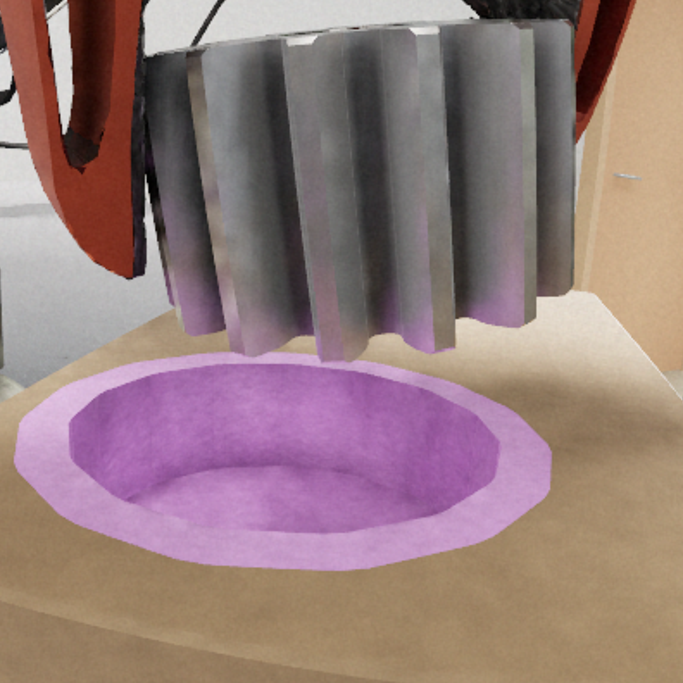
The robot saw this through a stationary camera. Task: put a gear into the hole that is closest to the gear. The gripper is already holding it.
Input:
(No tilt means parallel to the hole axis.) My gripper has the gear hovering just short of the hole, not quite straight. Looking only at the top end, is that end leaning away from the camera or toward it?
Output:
Toward the camera.

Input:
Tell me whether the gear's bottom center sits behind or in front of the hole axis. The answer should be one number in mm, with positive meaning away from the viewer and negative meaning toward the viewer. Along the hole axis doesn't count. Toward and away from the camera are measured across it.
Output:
3.3

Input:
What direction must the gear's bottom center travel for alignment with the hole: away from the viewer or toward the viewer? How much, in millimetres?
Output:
3.3 mm toward
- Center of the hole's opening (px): [284, 425]
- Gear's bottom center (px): [371, 273]
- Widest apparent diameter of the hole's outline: 432 px
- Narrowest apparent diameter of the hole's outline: 168 px
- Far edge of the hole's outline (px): [296, 364]
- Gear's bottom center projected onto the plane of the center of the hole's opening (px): [359, 419]
